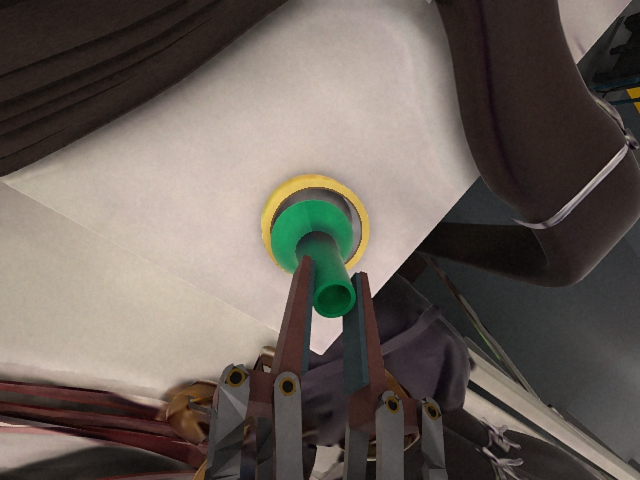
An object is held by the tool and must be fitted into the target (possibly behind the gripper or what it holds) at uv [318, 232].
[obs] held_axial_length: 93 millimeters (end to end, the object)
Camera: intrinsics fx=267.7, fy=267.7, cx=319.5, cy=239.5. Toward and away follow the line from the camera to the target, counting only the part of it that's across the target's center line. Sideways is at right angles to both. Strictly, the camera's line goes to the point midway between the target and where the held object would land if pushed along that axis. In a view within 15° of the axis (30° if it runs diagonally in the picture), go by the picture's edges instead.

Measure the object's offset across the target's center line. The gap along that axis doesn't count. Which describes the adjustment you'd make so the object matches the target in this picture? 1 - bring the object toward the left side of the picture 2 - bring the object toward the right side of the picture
2

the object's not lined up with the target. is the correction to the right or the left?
to the right

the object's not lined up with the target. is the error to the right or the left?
to the left

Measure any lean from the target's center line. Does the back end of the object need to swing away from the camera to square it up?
No

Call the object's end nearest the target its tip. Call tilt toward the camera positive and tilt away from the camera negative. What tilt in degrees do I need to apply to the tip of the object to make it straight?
-2°

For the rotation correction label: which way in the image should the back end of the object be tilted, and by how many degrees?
Right, 2°

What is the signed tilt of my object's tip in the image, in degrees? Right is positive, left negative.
2°
